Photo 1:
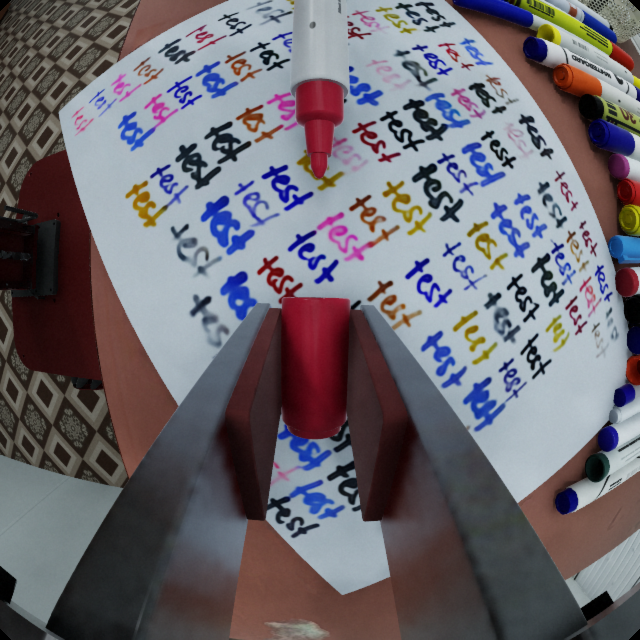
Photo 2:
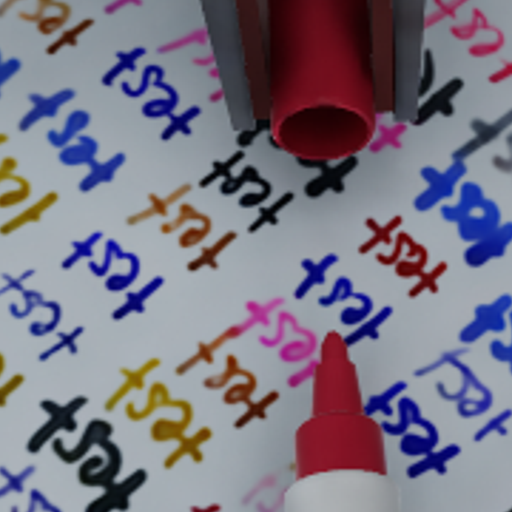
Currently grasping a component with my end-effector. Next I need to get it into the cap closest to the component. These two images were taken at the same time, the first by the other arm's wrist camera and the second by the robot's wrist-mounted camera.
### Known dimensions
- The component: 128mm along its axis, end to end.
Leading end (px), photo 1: (319, 179)
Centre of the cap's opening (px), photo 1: (316, 297)
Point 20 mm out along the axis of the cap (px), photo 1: (317, 215)
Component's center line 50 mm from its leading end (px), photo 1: (320, 33)
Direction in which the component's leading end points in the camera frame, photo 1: [-0.01, 0.98, 0.22]
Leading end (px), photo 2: (332, 330)
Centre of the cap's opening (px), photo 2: (323, 132)
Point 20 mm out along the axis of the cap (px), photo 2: (329, 250)
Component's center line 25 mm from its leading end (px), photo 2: (341, 480)
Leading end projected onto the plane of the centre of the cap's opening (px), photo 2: (324, 147)
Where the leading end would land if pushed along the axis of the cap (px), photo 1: (316, 297)
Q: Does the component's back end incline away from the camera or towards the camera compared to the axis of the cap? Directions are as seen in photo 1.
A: Towards
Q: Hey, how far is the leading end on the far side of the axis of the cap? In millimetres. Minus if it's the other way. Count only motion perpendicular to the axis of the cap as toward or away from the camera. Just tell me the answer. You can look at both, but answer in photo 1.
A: 4.2
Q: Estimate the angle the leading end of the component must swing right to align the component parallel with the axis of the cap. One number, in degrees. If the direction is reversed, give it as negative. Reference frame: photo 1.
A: -1
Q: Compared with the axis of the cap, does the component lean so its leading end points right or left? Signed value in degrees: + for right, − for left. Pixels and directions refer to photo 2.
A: -1
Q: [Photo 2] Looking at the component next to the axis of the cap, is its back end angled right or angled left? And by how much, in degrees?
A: Right, 1°
